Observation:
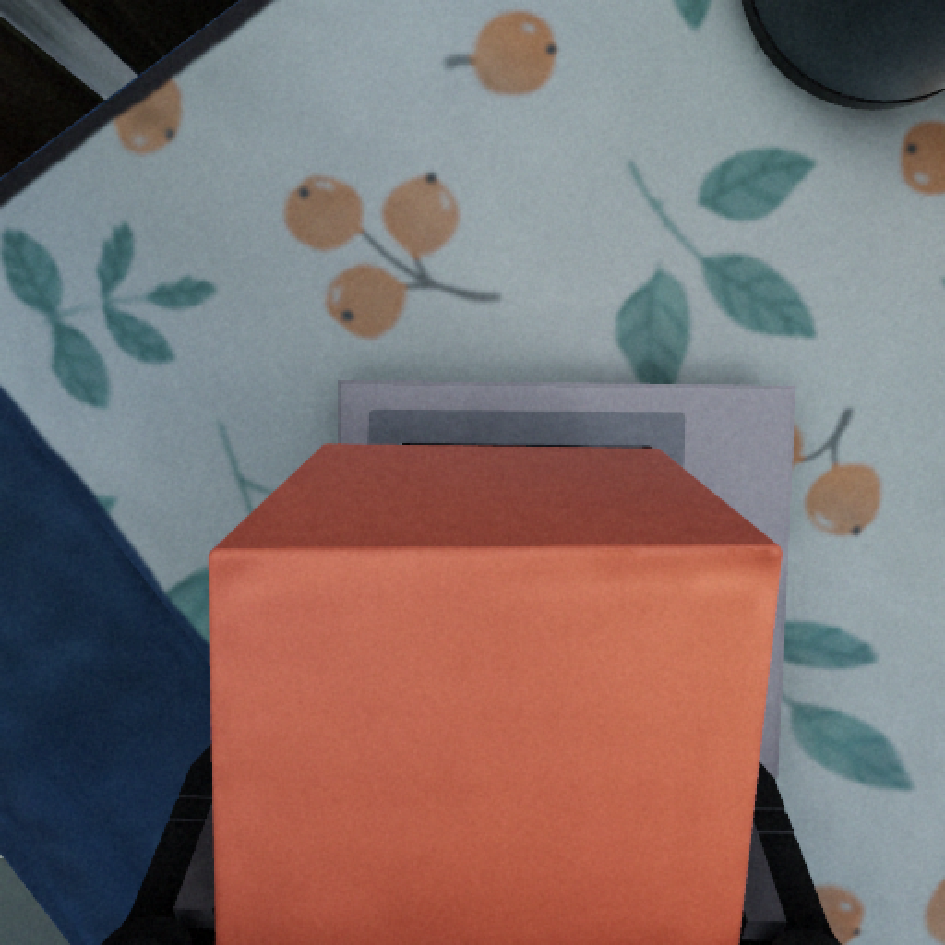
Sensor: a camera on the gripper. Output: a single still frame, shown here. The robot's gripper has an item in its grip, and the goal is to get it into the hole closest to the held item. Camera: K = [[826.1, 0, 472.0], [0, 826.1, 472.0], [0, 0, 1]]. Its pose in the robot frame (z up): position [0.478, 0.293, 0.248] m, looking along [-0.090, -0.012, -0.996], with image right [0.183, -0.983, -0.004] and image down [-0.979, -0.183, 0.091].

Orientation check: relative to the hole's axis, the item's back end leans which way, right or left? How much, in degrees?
0 degrees
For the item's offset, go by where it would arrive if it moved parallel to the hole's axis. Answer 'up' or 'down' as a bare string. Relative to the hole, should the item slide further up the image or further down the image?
down
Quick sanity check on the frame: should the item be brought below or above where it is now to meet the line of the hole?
Below
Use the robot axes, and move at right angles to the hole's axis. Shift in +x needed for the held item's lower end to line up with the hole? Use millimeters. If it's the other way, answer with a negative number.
-3
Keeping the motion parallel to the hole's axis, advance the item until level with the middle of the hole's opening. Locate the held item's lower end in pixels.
(480, 564)
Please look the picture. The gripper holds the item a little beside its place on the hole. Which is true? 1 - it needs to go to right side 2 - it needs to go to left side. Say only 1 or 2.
1
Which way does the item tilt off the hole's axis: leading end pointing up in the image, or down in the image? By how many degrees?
7 degrees up
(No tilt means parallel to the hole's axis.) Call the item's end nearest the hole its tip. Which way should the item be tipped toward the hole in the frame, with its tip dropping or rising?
dropping
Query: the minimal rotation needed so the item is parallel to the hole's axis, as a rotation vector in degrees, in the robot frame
[-1, 7, 0]
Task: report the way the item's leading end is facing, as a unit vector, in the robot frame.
[0.12, 0.02, -0.99]
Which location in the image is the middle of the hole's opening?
(518, 583)
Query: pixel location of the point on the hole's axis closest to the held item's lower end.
(532, 647)
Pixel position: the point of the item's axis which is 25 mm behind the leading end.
(482, 678)
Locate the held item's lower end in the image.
(481, 622)
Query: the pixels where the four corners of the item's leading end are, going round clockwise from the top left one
(308, 442), (661, 447), (641, 786), (318, 780)
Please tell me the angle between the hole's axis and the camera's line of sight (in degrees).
13
